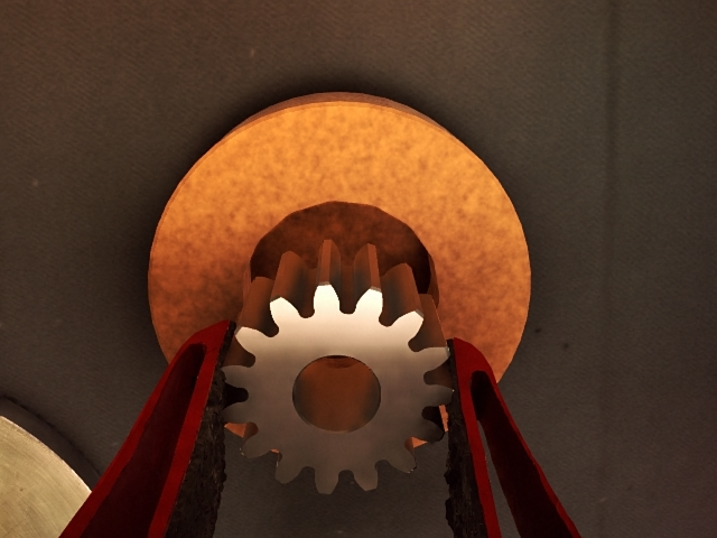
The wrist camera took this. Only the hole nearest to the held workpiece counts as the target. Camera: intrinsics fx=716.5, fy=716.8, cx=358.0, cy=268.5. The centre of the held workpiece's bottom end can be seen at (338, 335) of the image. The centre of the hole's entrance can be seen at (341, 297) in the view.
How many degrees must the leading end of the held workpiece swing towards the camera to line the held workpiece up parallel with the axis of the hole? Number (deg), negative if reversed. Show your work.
If it were straight, the held workpiece would be seen about 23° from end-on
It's seen about 24° from end-on
Its back end leans 24 - 23 = 1° further from the camera, so its leading end points nearer to the camera
So: -1
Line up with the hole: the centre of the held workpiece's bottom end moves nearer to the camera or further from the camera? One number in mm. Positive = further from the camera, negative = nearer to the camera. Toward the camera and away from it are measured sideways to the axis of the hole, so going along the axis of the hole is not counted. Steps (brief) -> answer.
Leading end at (338, 335), hole at (341, 297)
Gap along the axis ≈ 13.7 mm
Pushed straight in, it lands at (337, 311)
Its miss has a component of 13.7 px further from the camera
Scale that way ≈ 4.12 px/mm
Offset = 13.7 / 4.12 = 3.3 mm
So: -3.3
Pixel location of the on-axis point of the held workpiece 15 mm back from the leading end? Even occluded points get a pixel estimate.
(337, 368)
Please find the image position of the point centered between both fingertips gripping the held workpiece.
(338, 333)
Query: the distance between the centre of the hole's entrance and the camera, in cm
16.2 cm
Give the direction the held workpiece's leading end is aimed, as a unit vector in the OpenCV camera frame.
[-0.02, -0.33, 0.94]
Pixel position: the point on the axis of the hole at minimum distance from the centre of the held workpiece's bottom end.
(341, 320)
